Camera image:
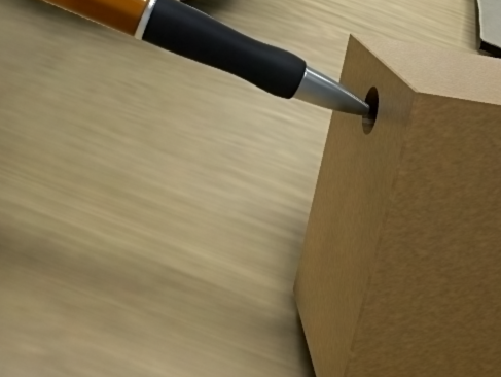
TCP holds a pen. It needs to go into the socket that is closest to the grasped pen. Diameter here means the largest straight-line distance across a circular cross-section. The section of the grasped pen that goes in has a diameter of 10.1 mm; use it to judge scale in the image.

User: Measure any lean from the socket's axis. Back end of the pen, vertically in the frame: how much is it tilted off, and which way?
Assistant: 14°, up
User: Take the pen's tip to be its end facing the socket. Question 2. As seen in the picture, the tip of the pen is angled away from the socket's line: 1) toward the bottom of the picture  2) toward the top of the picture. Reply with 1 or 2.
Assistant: 1
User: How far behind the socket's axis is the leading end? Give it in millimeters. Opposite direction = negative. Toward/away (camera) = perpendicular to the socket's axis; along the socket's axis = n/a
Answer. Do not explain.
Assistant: 0.1
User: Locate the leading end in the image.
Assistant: (367, 111)
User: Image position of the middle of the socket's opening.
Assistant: (370, 110)
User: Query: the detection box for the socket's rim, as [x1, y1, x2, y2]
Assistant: [362, 86, 378, 134]
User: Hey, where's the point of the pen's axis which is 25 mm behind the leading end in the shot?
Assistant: (266, 66)
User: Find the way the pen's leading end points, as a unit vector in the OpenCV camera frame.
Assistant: [0.90, 0.39, 0.19]
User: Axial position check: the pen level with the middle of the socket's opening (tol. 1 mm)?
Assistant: yes
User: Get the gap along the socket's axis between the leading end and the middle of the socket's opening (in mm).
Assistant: 0.4
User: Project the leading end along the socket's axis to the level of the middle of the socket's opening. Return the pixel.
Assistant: (369, 111)
